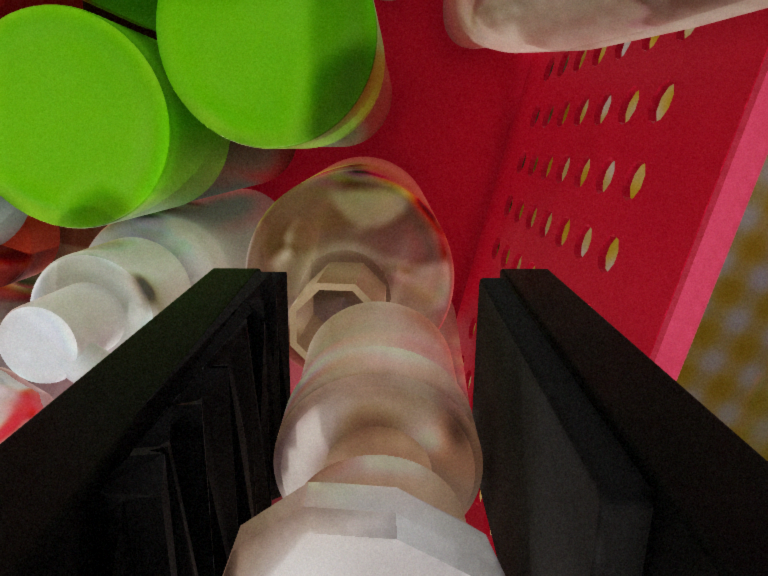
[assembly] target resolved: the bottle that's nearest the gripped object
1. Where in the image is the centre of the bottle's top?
[335, 329]
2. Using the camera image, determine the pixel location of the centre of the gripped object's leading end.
[379, 371]
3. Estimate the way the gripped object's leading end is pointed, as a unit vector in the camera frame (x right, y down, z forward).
[0.02, -0.31, 0.95]
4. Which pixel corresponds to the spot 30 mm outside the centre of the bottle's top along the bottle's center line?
[311, 392]
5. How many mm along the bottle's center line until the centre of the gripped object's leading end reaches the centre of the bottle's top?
23 mm
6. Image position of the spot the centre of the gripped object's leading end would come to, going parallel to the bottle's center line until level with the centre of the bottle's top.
[384, 326]
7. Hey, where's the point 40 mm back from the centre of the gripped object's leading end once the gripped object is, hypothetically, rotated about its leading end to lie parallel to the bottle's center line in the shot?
[358, 539]
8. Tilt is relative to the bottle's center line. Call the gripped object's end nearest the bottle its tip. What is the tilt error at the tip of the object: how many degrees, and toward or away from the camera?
4° toward the camera
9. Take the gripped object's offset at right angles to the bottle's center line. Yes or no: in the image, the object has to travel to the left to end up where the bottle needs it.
Yes
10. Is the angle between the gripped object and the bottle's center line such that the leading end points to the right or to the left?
Left
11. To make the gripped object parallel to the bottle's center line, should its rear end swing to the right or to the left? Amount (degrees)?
Left, 2°
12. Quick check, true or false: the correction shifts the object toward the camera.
False
